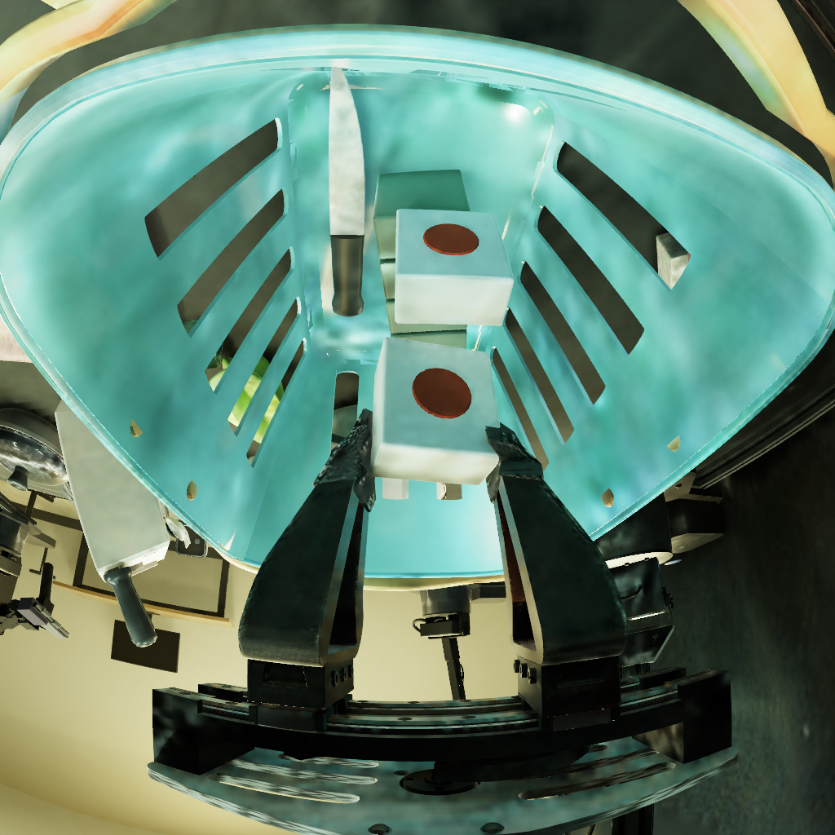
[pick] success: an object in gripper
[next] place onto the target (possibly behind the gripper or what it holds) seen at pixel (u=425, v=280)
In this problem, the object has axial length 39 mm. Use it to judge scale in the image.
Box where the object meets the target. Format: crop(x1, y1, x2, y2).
crop(220, 190, 590, 560)
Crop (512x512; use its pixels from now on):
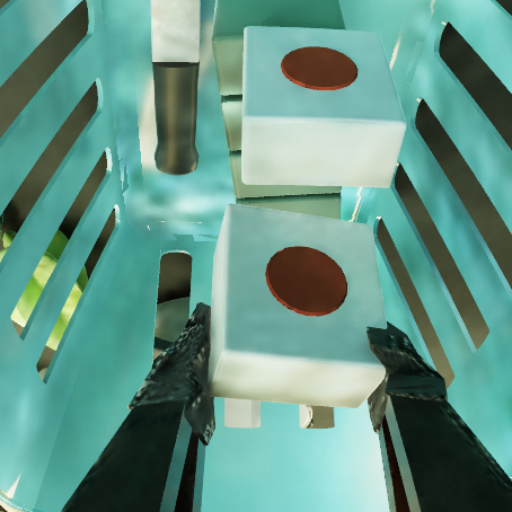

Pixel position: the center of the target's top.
[284, 124]

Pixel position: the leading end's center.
[291, 239]

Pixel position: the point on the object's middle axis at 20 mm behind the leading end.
[294, 308]

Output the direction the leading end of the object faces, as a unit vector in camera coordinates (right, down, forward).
[-0.02, -0.84, 0.54]

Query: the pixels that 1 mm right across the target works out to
3.4

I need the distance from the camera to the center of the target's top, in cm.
17.7 cm

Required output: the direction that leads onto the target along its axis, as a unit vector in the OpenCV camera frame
[-0.02, -0.85, 0.53]

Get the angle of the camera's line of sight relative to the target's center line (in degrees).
39.5

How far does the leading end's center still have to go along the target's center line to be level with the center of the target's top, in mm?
44.3 mm

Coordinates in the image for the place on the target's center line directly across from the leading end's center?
[291, 240]

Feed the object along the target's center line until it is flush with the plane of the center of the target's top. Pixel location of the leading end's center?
[284, 123]

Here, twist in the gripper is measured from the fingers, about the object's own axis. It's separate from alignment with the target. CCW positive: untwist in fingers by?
+17.8°

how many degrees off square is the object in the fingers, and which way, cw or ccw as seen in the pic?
17.8° cw

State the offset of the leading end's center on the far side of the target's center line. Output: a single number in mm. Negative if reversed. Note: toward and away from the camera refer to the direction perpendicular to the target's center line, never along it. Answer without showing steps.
-0.6

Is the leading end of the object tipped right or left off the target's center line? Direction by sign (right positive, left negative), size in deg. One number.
0.3

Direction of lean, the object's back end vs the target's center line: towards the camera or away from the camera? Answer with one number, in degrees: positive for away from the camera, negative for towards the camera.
-0.6

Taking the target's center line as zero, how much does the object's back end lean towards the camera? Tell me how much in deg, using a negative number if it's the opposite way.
0.6

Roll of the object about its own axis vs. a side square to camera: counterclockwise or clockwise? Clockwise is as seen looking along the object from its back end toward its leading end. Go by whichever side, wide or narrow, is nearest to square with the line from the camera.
clockwise

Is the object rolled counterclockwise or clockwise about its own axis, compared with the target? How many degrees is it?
16.7 degrees clockwise

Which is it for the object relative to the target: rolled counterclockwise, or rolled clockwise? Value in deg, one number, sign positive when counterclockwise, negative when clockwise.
-16.7

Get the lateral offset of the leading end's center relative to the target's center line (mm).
0.6
